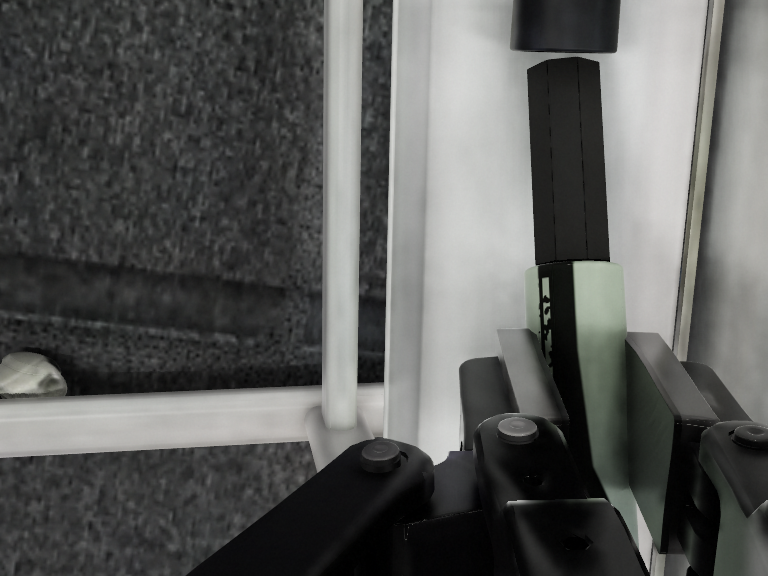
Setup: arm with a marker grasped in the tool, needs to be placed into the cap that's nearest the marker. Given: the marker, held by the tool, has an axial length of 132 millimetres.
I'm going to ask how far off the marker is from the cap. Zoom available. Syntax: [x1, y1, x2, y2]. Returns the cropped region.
[450, 10, 760, 320]
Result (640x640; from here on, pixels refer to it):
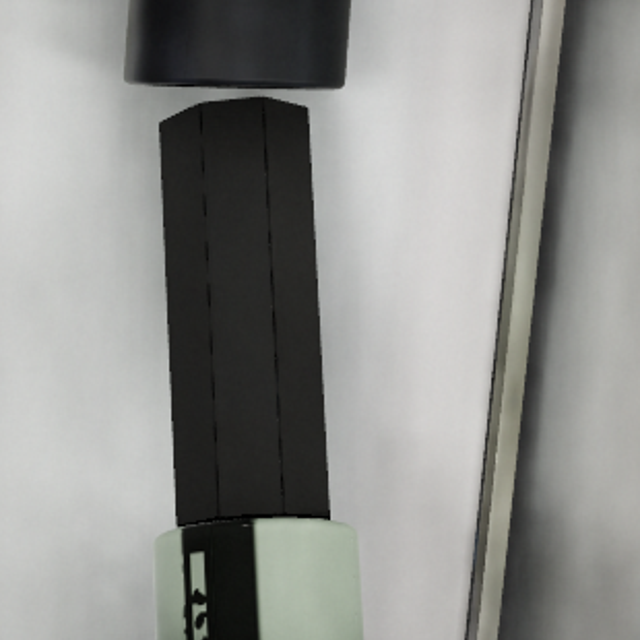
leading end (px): x=234, y=125
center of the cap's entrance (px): x=232, y=86
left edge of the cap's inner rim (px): x=143, y=84
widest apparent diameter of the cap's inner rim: 179 px
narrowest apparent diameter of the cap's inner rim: 3 px
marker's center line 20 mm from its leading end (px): x=244, y=345
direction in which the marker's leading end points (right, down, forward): [-0.02, -0.99, 0.13]
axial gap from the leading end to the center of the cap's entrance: 3.3 mm
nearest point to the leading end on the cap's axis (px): x=229, y=125
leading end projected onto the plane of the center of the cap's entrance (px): x=236, y=87
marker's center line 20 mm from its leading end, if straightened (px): x=217, y=350
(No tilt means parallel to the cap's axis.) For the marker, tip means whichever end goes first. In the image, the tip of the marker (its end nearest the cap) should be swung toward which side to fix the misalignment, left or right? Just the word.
right
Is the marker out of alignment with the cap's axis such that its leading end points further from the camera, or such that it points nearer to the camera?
further
